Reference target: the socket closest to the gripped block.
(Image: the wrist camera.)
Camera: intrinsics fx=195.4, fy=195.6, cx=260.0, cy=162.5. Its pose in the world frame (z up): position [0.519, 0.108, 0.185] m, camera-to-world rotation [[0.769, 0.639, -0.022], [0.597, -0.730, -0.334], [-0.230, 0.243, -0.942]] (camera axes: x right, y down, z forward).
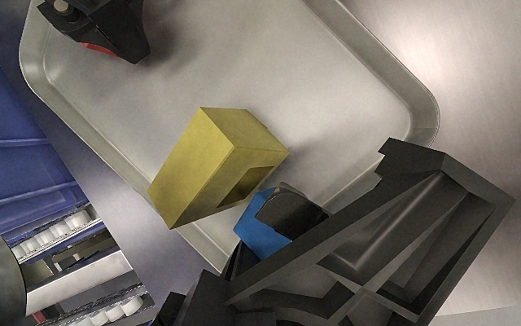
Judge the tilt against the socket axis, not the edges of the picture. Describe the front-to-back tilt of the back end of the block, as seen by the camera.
Leaning toward the camera

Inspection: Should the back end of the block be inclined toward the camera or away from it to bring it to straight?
The back end should be inclined 5° away from the camera.

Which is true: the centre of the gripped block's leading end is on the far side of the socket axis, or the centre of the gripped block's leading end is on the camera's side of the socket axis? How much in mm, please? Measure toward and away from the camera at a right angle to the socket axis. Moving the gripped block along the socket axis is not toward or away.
Unclear from this view: probably between 2 mm to the far side and 14 mm to the far side. I'd look again from closer, or from another side.

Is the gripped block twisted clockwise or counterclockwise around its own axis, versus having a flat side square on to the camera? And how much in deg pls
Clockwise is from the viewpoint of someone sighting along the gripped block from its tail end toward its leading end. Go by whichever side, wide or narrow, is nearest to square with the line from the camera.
29° counterclockwise
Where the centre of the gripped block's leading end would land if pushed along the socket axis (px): (243, 192)

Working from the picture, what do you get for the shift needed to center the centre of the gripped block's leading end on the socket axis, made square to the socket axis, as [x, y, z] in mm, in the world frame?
[-1.2, 8.3, 4.0]
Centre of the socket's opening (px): (246, 185)
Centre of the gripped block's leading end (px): (255, 206)

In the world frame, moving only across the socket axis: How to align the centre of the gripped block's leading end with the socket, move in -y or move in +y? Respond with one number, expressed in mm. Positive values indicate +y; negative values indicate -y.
8

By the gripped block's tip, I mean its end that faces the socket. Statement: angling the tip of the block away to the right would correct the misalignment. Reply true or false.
true

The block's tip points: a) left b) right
a

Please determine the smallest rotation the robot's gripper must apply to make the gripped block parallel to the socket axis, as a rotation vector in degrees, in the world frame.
[3, 0, -9]

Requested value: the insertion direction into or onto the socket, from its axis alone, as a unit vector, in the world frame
[-0.94, 0.02, -0.33]

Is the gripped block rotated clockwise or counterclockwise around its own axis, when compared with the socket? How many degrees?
0°

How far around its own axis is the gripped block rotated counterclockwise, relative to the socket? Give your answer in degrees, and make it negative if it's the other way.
0

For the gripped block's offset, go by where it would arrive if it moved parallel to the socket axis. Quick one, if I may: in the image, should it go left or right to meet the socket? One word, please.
right
